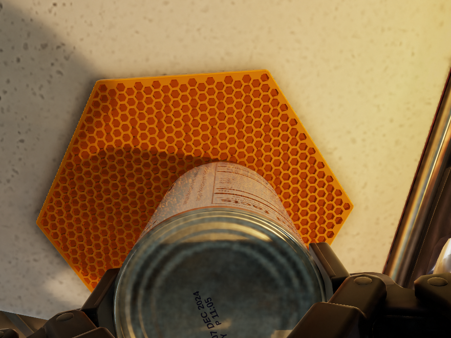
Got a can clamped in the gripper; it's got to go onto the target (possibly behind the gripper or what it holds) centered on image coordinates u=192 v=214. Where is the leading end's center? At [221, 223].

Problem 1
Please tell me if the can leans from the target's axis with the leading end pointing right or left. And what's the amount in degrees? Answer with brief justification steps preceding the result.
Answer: Leading end at [221, 223]
50 mm back along its center line: [220, 252]
If it were straight, that would be at [221, 264]
The difference has a component of 1.9 px left
At about 2.11 px/mm, that's 1.9 / 2.11 = 0.9 mm
Its tail end leans asin(0.9 / 50) = 1° that way, so its leading end points right
Final answer: right, 1°
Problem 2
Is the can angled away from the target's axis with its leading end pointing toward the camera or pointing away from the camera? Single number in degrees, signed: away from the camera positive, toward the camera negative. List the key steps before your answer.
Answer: Leading end at [221, 223]
50 mm back along its center line: [220, 252]
If it were straight, that would be at [221, 264]
The difference has a component of 11.7 px toward the camera
At about 1.92 px/mm, that's 11.7 / 1.92 = 6.1 mm
Its tail end leans asin(6.1 / 50) = 7° that way, so its leading end points away from the camera
Final answer: 7
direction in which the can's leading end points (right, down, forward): [0.04, -0.11, 0.99]
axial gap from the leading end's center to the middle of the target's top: 9.4 mm
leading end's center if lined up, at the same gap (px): [191, 220]
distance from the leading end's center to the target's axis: 17.5 mm
